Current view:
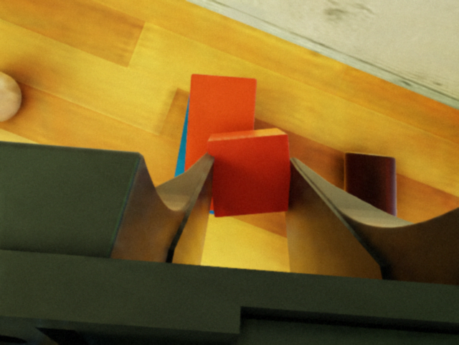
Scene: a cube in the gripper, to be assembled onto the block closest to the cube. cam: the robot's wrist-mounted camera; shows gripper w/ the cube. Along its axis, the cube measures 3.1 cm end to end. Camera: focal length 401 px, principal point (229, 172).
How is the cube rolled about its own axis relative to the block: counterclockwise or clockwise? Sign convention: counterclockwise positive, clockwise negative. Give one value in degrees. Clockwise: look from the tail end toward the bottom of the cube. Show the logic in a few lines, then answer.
Across its bottom, its midline runs from (213, 166) to (279, 160)
Matched to the block, that would run from (213, 160) to (279, 165)
So it's rolled about 9° counterclockwise
So: 9

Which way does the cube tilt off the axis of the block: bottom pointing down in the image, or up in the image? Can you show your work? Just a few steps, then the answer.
Bottom at (246, 163)
30 mm back along its center line: (250, 175)
If it were straight, that would be at (252, 160)
The difference has a component of 15.1 px down in the image
At about 2.8 px/mm, that's 15.1 / 2.8 = 5.4 mm
Its tail end leans asin(5.4 / 30) = 10° that way, so its bottom points up in the image
So: up

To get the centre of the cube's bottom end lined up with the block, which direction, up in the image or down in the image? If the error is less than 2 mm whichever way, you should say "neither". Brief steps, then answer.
Bottom at (246, 163), block at (219, 142)
Gap along the axis ≈ 4.7 mm
Pushed straight on, it lands at (246, 163)
Its miss has a component of 20.5 px down in the image
Scale that way ≈ 2.26 px/mm
Offset = 20.5 / 2.26 = 9.1 mm
So: up

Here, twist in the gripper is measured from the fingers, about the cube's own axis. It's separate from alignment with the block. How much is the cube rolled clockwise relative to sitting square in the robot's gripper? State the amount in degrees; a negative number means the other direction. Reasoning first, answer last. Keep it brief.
Across its bottom, its midline runs from (213, 166) to (279, 160)
Square in the fingers, that would run from (213, 160) to (279, 165)
So it's rolled about 10° counterclockwise
So: -10

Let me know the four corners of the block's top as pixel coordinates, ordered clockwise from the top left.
(190, 72), (257, 77), (248, 213), (181, 208)
